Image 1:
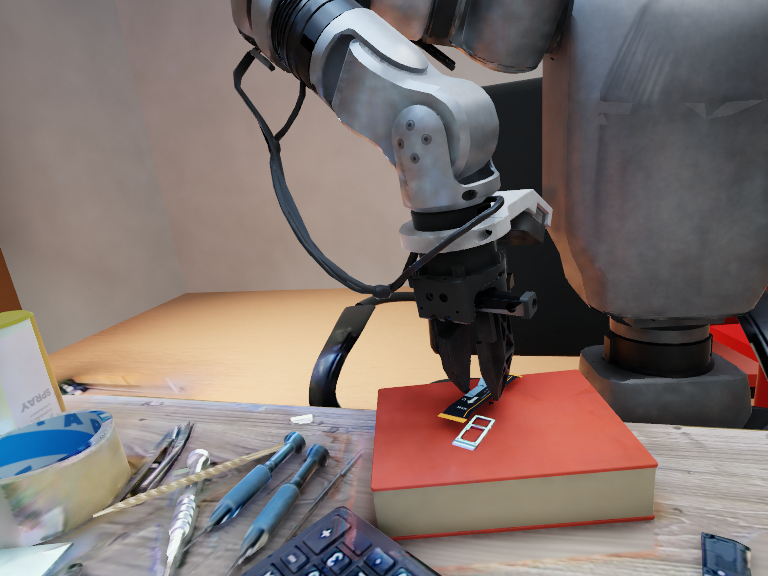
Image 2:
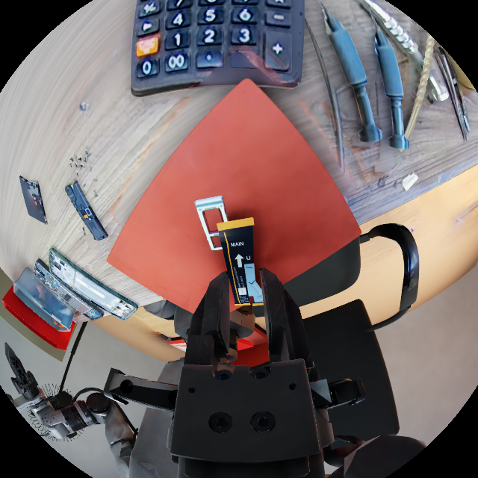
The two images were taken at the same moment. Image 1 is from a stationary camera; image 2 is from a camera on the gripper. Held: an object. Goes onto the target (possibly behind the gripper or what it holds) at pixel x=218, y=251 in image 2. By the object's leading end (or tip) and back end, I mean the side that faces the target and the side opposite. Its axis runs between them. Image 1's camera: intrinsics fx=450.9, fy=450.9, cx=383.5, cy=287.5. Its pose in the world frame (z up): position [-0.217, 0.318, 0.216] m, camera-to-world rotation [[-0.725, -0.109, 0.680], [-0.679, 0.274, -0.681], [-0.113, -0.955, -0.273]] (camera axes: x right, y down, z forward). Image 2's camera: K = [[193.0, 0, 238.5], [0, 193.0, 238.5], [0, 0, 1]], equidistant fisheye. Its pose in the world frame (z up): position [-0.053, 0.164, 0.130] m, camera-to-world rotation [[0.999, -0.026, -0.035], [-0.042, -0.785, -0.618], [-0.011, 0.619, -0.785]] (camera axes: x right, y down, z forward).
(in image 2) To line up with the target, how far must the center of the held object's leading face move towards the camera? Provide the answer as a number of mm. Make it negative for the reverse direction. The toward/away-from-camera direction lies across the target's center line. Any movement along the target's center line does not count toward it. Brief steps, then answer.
Image 2: leading end at (242, 274), target at (218, 251)
Image 1: leading end at (484, 394), target at (491, 418)
Let g be the gap along the axis, d the offset away from image 2's camera, and s the offset to the right in image 2
s ≈ 16.2 mm
In image 2 it looks 13.6 mm out along the axis: 0.67 g + 0.74 d - 0.07 s = 13.6
In image 1 it looks -4.2 mm across the axis (right is positive): 0.62 d - 0.78 s = -4.2
Solving: g = 7.0 mm, d = 13.6 mm
Answer: 13.6
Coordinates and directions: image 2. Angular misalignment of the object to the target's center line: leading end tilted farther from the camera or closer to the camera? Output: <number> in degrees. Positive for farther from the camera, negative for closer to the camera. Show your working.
Leading end at (242, 274)
10 mm back along its center line: (242, 287)
If it were straight, that would be at (242, 286)
The difference has a component of 0.8 px farther from the camera
At about 0.96 px/mm, that's 0.8 / 0.96 = 0.8 mm
Its back end leans asin(0.8 / 10) = 5° that way, so its leading end points closer to the camera
Answer: -5
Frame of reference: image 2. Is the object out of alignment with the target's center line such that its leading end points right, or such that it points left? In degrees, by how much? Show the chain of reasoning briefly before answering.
Leading end at (242, 274)
10 mm back along its center line: (242, 287)
If it were straight, that would be at (242, 286)
The difference has a component of 0.3 px right
At about 1.58 px/mm, that's 0.3 / 1.58 = 0.2 mm
Its back end leans asin(0.2 / 10) = 1° that way, so its leading end points left
Answer: left, 1 degree
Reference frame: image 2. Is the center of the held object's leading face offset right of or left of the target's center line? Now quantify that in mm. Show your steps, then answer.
Leading end at (242, 274), target at (218, 251)
Gap along the axis ≈ 6.9 mm
Pushed straight on, it lands at (242, 267)
Its miss has a component of 24.4 px right
Scale that way ≈ 1.51 px/mm
Offset = 24.4 / 1.51 = 16.2 mm
Answer: right, 16.2 mm
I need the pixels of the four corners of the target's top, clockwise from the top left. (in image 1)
(376, 387), (578, 368), (663, 464), (369, 489)
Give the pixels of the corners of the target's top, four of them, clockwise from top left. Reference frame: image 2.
(247, 75), (365, 233), (210, 322), (104, 262)
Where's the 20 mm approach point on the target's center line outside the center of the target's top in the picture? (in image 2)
(215, 274)
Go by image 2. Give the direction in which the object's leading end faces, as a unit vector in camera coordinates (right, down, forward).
[0.00, -0.69, 0.73]
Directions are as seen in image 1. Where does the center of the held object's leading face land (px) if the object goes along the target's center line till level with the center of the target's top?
(485, 402)
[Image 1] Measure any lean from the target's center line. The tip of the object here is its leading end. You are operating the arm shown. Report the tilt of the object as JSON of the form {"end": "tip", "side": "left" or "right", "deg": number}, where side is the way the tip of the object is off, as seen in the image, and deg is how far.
{"end": "tip", "side": "left", "deg": 2}
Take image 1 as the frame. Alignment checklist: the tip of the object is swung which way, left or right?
left
